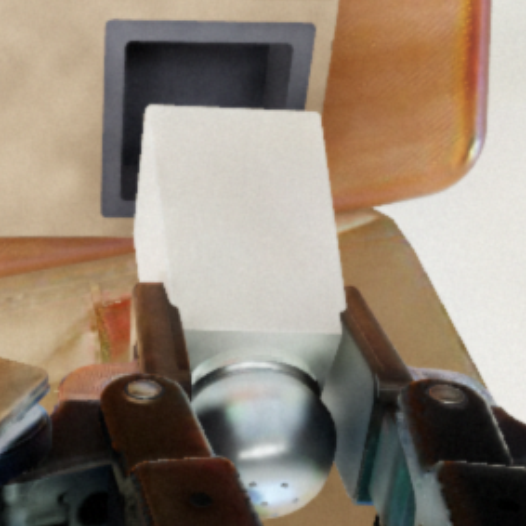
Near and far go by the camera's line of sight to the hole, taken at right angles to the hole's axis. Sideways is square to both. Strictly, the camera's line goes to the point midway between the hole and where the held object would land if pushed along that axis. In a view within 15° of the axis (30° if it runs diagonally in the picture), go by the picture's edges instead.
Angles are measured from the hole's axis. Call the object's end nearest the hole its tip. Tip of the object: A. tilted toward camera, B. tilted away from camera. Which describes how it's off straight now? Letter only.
A

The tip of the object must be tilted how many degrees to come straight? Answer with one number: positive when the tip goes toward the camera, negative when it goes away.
-14°

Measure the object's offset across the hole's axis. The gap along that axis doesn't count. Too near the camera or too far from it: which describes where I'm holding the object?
Too far from it.

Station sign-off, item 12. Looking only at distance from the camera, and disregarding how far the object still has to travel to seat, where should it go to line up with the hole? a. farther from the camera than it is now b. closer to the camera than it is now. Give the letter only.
b

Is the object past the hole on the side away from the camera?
Yes

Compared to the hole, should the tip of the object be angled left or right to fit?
Left.

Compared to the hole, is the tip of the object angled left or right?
Right.
